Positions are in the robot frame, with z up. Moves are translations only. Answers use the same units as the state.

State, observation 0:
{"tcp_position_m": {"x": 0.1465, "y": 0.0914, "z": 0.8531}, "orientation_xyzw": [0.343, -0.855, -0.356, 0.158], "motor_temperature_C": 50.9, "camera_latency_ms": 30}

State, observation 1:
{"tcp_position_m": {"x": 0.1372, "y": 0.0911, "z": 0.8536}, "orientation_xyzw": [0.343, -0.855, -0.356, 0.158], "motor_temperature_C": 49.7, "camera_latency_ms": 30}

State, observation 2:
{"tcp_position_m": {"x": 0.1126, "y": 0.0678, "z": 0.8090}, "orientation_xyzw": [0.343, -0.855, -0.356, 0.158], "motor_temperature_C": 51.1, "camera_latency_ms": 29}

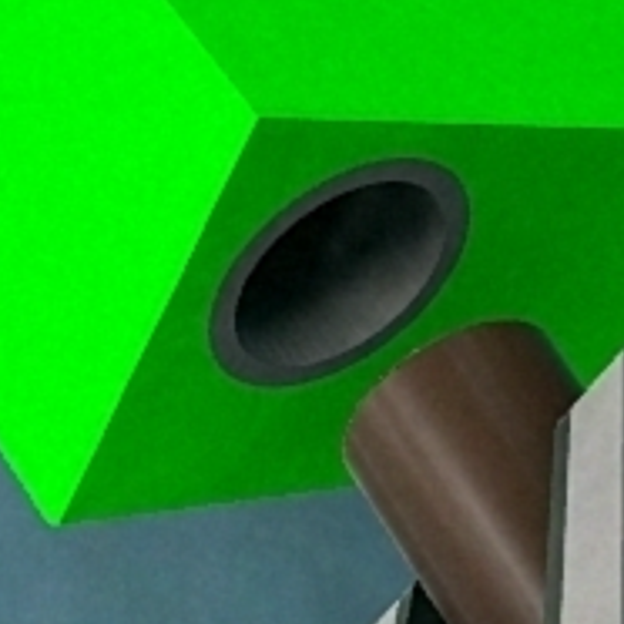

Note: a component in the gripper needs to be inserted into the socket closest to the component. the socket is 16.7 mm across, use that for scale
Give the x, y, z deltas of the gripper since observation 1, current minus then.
{"x": -0.0246, "y": -0.0233, "z": -0.0446}
